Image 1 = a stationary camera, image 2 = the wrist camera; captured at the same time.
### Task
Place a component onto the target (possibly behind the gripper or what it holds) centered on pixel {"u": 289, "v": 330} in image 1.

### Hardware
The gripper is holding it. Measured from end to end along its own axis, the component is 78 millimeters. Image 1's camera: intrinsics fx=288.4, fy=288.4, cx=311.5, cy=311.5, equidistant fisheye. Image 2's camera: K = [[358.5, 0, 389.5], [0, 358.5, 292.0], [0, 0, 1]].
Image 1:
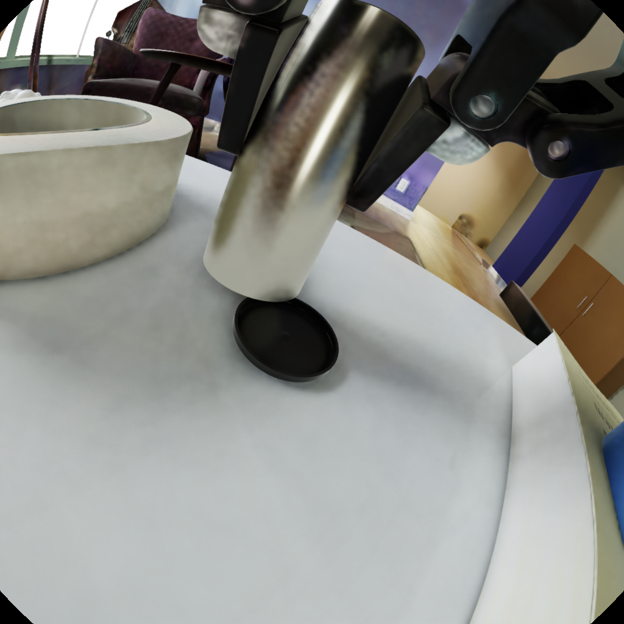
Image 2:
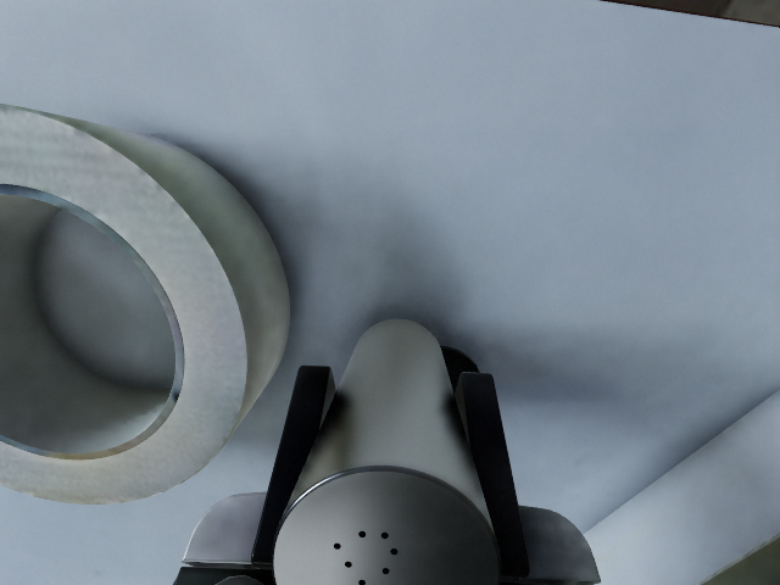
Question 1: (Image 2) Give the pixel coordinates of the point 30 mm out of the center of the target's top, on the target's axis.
[447, 443]

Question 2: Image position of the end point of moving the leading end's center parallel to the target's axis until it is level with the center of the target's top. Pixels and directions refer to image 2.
[398, 354]

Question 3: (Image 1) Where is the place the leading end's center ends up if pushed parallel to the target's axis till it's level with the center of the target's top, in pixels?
[247, 285]

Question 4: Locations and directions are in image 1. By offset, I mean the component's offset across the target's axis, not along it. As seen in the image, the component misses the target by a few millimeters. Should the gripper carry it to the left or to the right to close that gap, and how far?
To the right, 17.3 mm

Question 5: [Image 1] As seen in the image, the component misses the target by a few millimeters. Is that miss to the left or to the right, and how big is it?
To the left, 17.3 mm

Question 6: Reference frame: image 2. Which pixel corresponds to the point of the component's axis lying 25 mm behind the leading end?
[395, 395]

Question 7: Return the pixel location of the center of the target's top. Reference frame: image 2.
[439, 388]

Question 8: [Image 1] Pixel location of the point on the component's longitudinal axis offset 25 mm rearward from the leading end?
[284, 194]

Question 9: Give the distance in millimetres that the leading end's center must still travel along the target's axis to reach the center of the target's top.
6.4 mm

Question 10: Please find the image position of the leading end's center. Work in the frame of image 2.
[397, 362]

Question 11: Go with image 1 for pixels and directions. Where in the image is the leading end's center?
[253, 269]

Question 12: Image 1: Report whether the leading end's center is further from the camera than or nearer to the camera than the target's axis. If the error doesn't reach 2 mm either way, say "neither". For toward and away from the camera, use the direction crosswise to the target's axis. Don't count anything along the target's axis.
Further

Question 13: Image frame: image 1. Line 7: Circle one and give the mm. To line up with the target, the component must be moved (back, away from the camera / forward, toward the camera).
Forward, toward the camera, 11.1 mm

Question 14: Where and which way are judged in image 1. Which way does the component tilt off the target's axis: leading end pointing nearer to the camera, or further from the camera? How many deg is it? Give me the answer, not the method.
6° nearer

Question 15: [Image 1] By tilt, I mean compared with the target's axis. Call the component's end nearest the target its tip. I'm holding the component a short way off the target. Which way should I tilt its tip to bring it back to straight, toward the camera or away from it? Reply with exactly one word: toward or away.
away

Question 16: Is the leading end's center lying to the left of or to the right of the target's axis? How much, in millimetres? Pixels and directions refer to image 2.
14.3 mm left

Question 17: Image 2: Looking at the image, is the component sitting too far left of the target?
Yes
